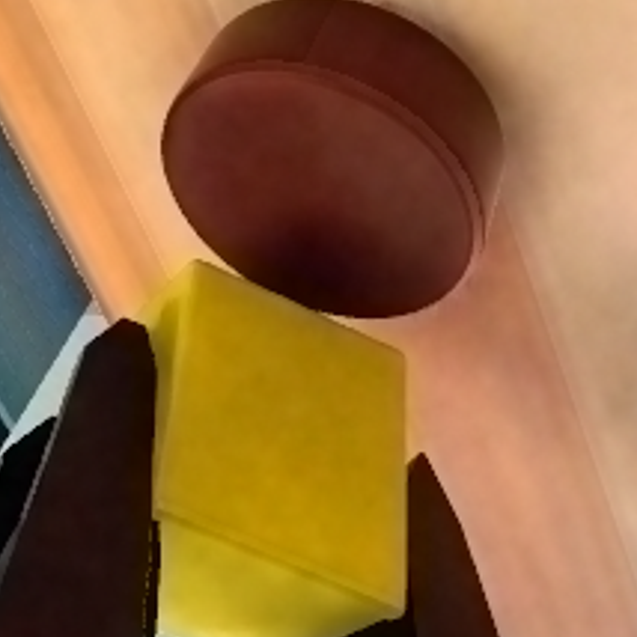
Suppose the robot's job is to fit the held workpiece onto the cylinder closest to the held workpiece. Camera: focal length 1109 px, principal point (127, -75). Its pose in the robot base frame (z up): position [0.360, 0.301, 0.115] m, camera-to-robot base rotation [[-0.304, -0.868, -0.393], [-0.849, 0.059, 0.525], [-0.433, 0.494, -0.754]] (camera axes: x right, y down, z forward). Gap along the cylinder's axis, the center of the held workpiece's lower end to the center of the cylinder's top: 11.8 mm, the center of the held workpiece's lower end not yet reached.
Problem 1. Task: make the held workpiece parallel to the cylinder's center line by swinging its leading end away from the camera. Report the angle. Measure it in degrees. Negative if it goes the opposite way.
+3.5
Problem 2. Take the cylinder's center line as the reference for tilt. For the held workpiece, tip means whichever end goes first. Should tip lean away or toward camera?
away
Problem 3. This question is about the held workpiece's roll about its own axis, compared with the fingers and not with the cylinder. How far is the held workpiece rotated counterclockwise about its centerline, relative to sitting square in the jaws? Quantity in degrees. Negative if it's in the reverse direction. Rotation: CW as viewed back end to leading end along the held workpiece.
-0.3
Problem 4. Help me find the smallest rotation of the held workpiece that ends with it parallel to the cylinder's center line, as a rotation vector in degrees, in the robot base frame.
[-11, 11, 0]
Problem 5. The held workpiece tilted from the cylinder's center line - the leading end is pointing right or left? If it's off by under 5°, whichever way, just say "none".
left
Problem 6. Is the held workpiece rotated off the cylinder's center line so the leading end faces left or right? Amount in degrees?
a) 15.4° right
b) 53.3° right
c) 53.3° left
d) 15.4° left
d
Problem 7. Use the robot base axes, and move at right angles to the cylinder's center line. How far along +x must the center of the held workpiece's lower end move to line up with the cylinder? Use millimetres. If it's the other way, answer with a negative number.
+15
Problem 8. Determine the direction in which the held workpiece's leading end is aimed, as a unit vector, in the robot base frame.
[0.19, 0.20, -0.96]
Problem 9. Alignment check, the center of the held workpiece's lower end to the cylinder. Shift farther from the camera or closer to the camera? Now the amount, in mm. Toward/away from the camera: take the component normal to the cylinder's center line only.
closer, 17 mm
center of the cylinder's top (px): (308, 202)
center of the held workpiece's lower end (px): (244, 350)
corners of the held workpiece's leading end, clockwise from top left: (93, 350), (194, 251), (411, 351), (287, 434)
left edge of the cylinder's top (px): (160, 128)
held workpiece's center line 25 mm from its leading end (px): (218, 559)
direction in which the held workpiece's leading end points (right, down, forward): [0.19, -0.63, 0.76]
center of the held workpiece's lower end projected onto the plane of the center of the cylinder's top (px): (275, 282)
